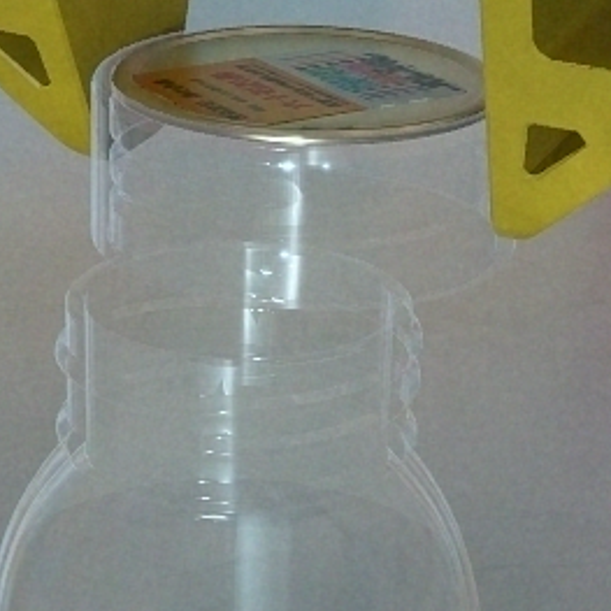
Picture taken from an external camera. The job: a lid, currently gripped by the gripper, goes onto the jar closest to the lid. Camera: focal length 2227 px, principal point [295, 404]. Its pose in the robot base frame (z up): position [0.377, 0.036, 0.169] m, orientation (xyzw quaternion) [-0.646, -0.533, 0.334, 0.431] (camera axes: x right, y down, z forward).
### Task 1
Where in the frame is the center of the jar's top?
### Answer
[239, 297]
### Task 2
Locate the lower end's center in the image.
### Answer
[303, 234]
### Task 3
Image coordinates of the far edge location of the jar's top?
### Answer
[243, 238]
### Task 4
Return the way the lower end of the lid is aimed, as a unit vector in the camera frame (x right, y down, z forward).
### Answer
[-0.03, 0.91, 0.41]
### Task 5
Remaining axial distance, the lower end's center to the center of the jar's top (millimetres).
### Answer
8.4 mm
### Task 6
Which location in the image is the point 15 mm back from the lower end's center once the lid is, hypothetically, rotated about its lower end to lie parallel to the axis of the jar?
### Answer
[308, 75]
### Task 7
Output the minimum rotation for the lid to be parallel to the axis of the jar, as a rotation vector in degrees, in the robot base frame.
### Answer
[0, 0, 0]
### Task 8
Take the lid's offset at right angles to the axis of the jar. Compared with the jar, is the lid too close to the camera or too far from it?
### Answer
Too close
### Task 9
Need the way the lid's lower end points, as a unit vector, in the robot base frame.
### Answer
[-0.01, 0.00, -1.00]
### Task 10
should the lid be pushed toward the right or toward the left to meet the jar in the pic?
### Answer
toward the left
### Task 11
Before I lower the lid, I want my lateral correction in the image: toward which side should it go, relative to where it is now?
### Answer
The left.
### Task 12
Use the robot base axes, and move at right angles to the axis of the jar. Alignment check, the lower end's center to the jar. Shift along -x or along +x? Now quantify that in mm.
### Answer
-x, 6.5 mm
